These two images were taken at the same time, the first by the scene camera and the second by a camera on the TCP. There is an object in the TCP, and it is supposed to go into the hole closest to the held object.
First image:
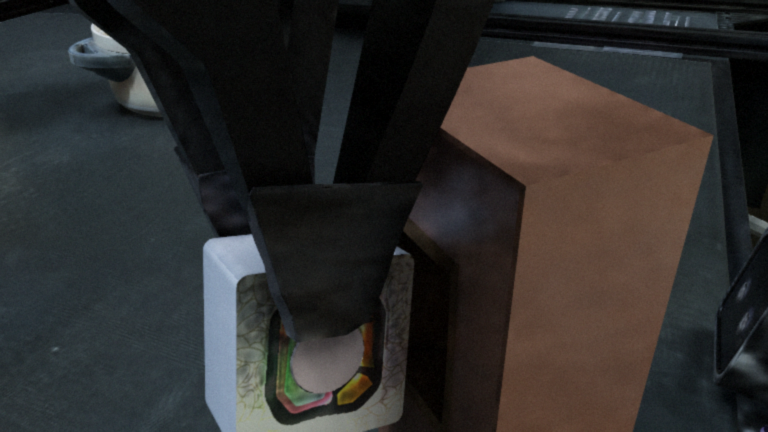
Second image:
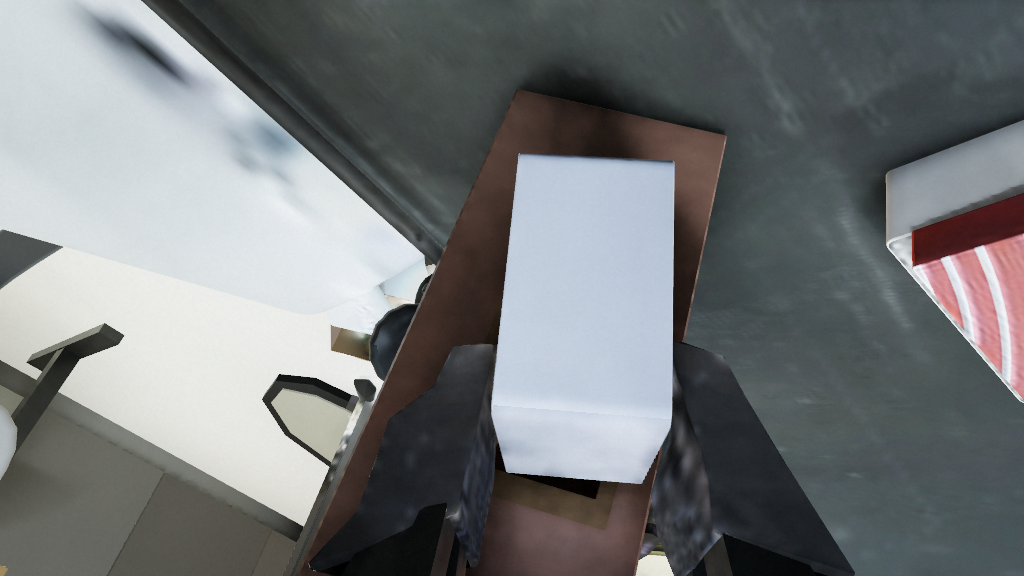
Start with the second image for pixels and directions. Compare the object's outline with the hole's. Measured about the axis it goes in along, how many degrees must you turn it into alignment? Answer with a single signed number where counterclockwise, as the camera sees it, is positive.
-11 degrees
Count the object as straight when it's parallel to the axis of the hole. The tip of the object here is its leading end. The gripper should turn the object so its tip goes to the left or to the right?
So the tip goes to the left.
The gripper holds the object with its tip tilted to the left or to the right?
The tip is tilted to the right.
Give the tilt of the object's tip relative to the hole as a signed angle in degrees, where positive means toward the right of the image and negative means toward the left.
+2°
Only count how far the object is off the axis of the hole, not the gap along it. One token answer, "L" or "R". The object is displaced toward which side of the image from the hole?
R
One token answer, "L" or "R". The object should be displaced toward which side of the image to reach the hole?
L
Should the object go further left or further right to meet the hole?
left
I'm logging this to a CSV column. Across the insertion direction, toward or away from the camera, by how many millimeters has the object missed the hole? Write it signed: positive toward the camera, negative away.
1
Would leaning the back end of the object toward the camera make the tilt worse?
Yes
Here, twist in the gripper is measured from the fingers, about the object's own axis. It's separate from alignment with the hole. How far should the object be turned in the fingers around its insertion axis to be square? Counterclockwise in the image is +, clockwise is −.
3°
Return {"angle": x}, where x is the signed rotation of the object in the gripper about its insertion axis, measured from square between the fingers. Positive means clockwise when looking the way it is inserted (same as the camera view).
{"angle": 3}
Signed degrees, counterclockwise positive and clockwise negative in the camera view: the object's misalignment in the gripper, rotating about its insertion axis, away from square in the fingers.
-3°
